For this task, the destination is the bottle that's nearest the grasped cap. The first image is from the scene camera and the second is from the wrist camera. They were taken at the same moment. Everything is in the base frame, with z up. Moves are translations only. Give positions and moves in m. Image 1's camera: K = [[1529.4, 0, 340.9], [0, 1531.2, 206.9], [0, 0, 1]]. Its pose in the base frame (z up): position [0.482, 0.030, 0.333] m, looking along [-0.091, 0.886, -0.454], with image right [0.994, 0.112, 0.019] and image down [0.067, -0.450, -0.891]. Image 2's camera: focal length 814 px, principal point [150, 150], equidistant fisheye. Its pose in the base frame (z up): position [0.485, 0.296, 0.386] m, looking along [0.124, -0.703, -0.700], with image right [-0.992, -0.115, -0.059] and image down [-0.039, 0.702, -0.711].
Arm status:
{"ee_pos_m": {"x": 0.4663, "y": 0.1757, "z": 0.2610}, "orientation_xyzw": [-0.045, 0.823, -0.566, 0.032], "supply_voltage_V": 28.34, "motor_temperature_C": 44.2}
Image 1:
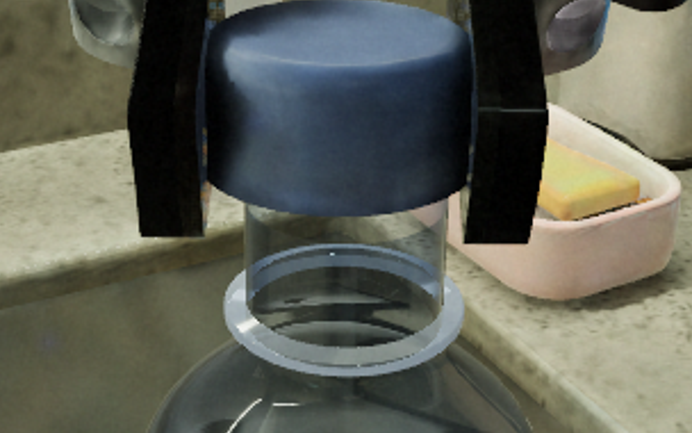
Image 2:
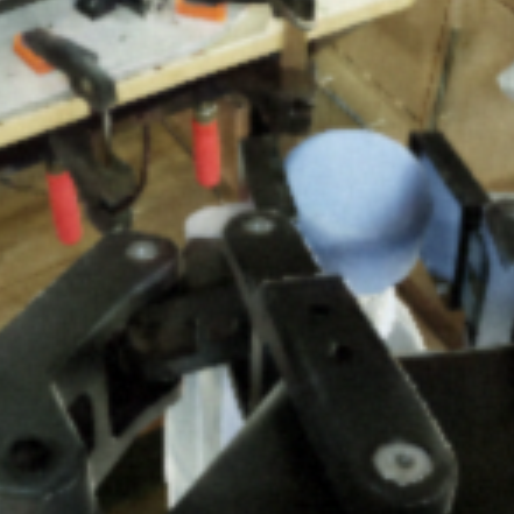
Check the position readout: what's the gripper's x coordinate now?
0.4663 m
